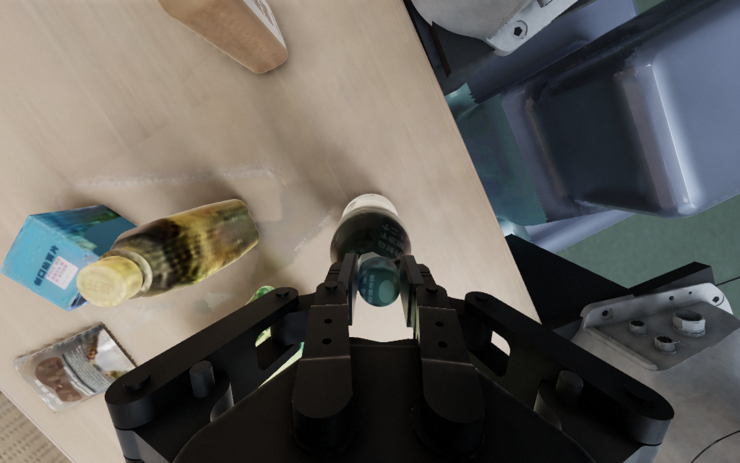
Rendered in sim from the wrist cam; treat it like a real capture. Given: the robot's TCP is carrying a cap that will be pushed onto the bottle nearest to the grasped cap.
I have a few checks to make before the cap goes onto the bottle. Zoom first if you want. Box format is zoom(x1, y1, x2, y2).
zoom(320, 220, 420, 320)
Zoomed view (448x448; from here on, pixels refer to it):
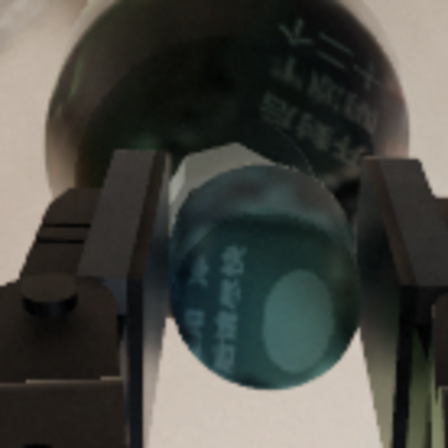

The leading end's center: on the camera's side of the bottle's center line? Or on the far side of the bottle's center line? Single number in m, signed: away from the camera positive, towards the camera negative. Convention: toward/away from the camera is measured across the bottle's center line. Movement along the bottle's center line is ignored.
-0.0034

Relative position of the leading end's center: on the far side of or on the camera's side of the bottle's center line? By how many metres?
0.0034 m to the camera's side

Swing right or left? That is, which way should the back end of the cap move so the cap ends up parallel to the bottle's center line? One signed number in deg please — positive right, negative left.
0

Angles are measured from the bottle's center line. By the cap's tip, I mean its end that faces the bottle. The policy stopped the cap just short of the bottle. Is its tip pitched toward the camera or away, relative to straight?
Its tip is pitched toward the camera.

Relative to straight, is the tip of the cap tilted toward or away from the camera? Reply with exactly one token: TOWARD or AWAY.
TOWARD
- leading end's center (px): (262,249)
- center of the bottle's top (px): (228,235)
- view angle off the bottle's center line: 22°
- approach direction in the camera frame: [0.00, -0.23, 0.97]
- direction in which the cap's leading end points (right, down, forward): [0.00, -0.30, 0.95]
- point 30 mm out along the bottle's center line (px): (230,331)
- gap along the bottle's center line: 0.0139 m
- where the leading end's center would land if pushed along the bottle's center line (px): (259,210)
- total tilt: 4°
